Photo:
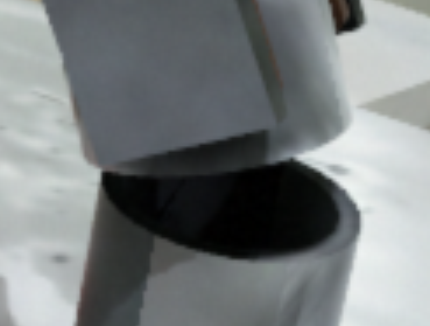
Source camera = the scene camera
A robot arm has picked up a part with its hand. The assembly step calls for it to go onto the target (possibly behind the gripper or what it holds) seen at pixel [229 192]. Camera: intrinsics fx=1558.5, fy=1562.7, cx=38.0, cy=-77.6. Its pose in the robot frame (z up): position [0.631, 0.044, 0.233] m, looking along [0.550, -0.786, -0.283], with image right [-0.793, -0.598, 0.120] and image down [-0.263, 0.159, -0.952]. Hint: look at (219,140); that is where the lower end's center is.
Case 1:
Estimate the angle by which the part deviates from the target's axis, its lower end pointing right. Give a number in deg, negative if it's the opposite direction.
19.2

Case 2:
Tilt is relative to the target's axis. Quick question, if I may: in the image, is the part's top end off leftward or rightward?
It is off 19.2° leftward.

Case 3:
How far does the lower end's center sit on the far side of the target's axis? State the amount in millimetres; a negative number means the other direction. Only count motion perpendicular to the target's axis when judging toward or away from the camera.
0.9

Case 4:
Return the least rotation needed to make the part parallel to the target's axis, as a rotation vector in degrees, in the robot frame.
[1, -21, 0]

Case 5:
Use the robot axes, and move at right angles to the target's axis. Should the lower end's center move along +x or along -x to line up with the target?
-x

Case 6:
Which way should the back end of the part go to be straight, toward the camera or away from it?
Toward the camera, by 8.7°.

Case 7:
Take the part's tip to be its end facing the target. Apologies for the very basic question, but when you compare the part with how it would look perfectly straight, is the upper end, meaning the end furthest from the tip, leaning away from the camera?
Yes

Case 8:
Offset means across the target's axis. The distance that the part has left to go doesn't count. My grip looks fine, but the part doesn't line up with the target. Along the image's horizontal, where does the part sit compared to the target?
To the left of it.

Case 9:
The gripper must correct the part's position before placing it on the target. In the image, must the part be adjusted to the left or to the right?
To the right

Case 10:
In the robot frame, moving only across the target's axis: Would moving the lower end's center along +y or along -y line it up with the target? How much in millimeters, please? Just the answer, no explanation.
0.0 mm
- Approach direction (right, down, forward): [-0.12, 0.95, 0.28]
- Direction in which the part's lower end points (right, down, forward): [0.18, 0.98, 0.08]
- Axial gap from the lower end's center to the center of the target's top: 4.6 mm
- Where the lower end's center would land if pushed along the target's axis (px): (212,185)
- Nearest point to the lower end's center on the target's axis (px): (237,148)
